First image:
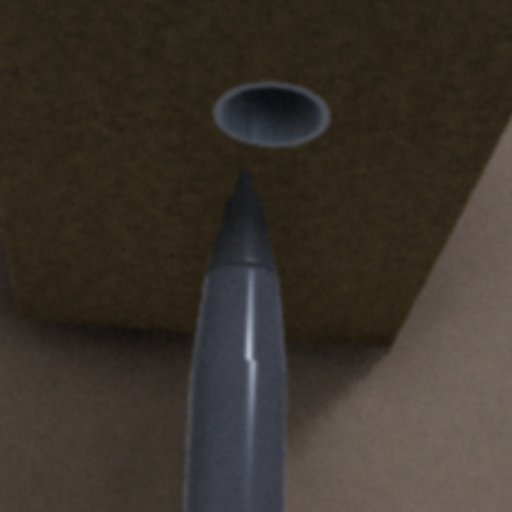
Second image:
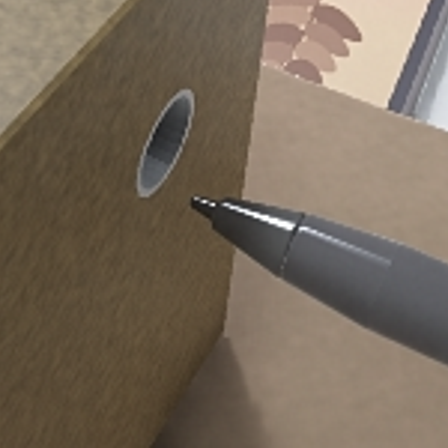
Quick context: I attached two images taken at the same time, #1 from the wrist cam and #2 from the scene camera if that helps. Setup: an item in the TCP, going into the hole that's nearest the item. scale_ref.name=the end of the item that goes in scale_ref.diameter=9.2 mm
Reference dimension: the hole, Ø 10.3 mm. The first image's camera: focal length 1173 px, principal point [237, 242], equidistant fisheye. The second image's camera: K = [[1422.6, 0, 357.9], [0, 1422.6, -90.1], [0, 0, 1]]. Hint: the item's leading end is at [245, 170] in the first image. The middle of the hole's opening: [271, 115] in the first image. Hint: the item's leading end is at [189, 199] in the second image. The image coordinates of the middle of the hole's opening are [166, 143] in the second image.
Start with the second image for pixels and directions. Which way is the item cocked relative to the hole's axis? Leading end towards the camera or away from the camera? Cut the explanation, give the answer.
towards
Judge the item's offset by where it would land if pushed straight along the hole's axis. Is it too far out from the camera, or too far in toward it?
Too far out from the camera, 2 mm.
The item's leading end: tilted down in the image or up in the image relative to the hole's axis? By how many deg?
0°
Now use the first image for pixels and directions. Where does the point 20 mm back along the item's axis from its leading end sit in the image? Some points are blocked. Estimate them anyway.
[239, 354]
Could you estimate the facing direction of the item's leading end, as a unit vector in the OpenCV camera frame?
[0.03, -0.91, 0.42]
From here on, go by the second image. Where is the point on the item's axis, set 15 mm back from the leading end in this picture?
[321, 258]
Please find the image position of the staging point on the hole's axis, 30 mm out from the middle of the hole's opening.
[433, 256]
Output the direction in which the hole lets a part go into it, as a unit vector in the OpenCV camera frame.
[-0.91, -0.33, 0.24]
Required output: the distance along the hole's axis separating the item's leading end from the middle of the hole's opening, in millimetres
4
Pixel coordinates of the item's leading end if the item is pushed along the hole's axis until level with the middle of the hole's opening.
[153, 184]
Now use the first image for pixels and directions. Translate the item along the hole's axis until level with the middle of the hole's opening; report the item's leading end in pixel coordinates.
[247, 135]
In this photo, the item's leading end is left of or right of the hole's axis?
left
